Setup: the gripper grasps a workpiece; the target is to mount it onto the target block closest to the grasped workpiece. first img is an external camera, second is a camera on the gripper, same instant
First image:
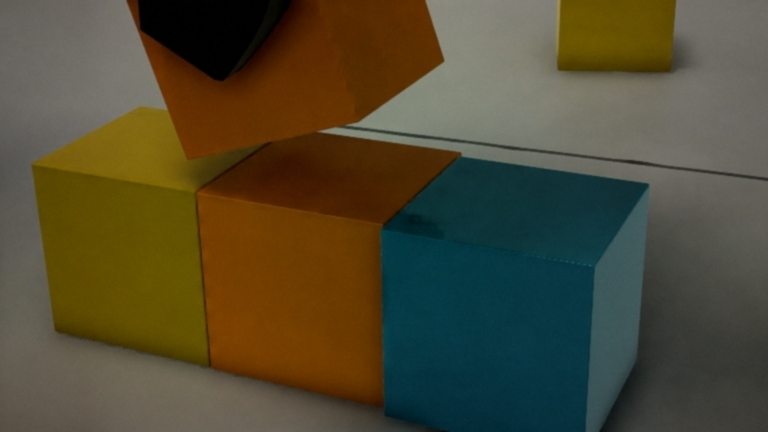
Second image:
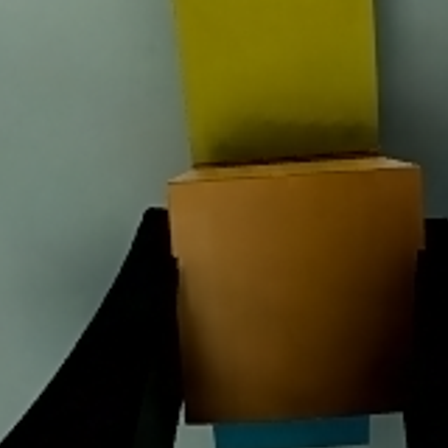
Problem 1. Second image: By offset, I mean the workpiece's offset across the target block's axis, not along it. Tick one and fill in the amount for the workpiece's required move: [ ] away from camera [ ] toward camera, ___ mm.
Away from camera, 3 mm
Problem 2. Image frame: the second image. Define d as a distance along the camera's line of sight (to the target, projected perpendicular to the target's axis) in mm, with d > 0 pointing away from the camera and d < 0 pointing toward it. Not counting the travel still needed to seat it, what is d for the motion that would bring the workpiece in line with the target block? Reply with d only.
3
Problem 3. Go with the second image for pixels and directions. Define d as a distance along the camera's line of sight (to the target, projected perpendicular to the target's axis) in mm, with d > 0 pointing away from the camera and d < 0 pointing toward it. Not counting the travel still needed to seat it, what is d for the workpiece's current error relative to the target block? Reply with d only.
-3
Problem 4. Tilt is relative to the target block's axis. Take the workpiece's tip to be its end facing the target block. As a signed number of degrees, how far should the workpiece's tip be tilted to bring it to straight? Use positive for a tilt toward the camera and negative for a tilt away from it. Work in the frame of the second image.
+19°
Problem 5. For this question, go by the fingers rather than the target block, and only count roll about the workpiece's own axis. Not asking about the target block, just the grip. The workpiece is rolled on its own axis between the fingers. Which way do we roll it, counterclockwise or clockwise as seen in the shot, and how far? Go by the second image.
Clockwise, 5°
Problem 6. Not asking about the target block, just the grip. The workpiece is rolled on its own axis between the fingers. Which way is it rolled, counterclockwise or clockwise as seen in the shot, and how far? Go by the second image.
Counterclockwise, 5°
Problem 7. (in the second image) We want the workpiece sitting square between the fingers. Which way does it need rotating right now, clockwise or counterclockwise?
It needs rotating clockwise, by 5°.
